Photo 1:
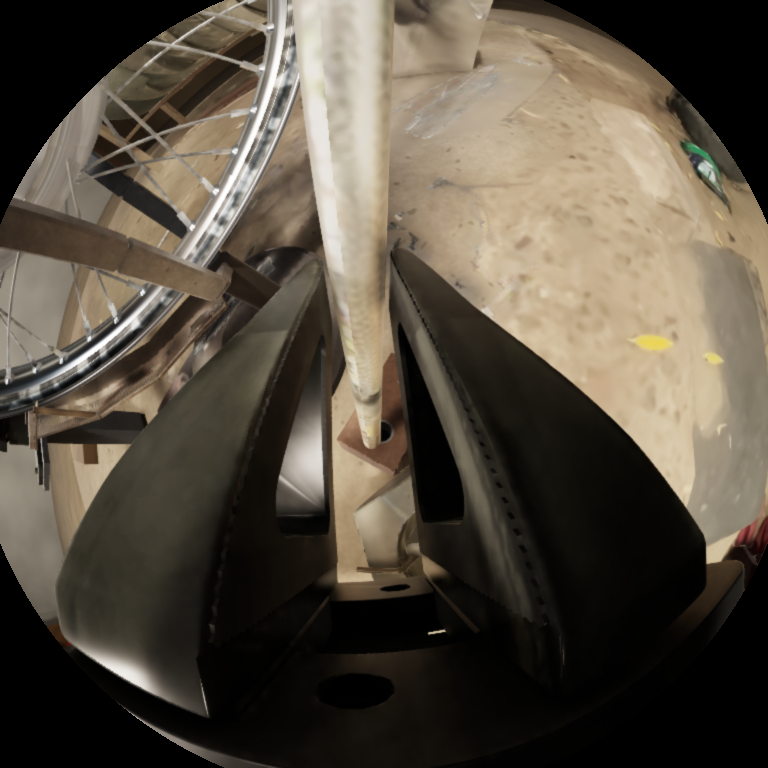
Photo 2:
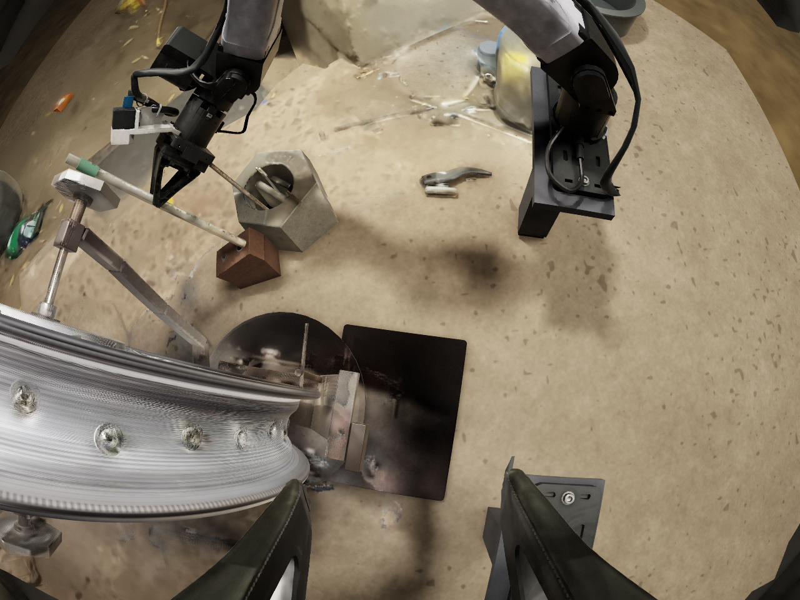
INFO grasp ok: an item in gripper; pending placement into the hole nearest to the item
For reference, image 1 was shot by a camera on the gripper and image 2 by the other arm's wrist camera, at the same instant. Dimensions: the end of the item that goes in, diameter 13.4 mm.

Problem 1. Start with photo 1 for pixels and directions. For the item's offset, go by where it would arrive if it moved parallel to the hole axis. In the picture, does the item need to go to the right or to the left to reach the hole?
It needs to go to the right.

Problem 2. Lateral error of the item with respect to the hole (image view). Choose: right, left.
Left

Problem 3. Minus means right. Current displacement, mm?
7 mm

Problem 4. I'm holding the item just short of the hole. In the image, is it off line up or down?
down

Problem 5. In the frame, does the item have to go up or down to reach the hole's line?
It has to go up in the frame.
